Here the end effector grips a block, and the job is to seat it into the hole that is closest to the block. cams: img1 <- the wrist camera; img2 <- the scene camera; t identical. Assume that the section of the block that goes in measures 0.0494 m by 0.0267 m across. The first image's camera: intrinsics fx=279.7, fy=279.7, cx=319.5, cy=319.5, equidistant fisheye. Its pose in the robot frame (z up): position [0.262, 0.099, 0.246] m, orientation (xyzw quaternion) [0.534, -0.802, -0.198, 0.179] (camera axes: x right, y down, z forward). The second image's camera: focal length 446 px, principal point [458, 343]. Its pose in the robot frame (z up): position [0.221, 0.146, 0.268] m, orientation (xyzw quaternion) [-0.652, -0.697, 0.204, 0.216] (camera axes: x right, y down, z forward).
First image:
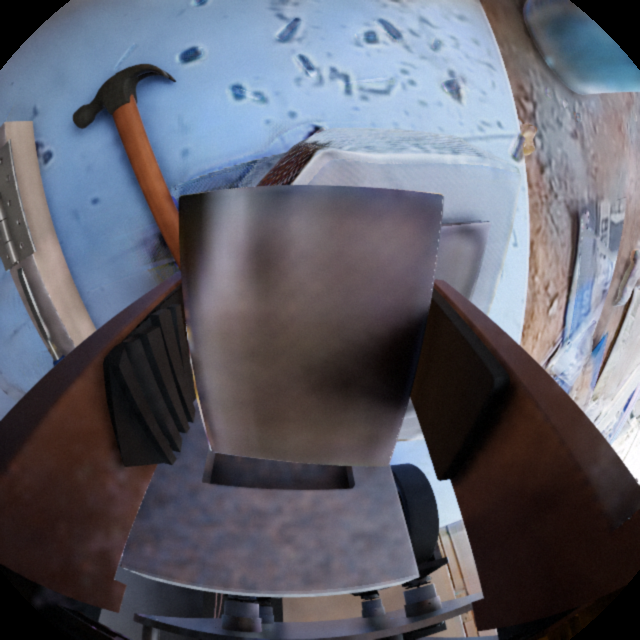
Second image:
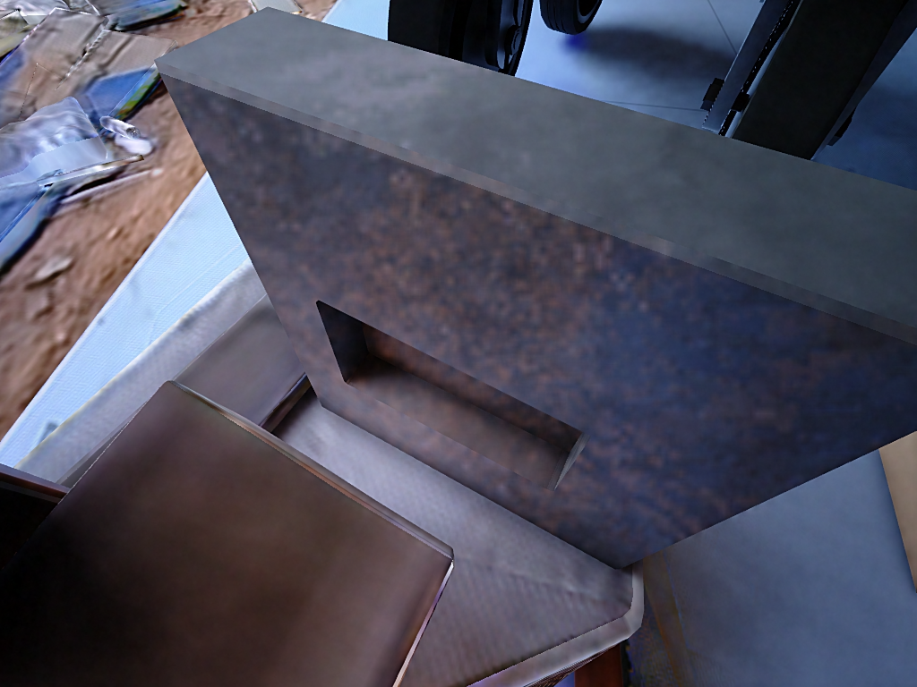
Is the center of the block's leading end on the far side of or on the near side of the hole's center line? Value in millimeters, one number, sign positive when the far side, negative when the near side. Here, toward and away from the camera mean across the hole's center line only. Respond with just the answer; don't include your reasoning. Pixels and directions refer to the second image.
-5
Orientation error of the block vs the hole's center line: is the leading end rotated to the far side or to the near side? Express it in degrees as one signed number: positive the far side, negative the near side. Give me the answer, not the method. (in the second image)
-11
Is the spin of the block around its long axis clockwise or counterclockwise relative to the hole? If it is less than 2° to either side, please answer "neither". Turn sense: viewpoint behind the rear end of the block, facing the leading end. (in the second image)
Clockwise
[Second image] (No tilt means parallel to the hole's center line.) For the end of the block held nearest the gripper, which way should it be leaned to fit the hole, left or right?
left
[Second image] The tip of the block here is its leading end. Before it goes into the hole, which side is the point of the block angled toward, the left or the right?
It's angled toward the left.
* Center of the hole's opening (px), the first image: [277, 454]
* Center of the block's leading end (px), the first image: [302, 435]
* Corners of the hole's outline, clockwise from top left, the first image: [214, 420], [343, 421], [355, 487], [201, 485]
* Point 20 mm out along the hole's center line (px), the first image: [275, 422]
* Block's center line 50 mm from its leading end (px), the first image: [307, 264]
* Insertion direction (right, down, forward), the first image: [-0.07, 0.86, 0.50]
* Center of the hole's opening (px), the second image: [441, 401]
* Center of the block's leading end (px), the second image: [327, 467]
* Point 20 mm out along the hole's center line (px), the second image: [385, 490]
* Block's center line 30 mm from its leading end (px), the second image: [203, 661]
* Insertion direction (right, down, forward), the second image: [0.48, -0.71, 0.51]
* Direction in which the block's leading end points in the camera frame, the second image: [0.47, -0.81, 0.34]
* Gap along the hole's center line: 23 mm
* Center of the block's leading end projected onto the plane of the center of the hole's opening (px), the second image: [403, 364]
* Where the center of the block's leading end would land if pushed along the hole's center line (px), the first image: [300, 471]
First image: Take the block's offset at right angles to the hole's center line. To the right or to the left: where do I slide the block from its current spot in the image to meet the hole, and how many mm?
To the left, 8 mm
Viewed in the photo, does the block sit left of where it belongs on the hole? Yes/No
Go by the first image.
No
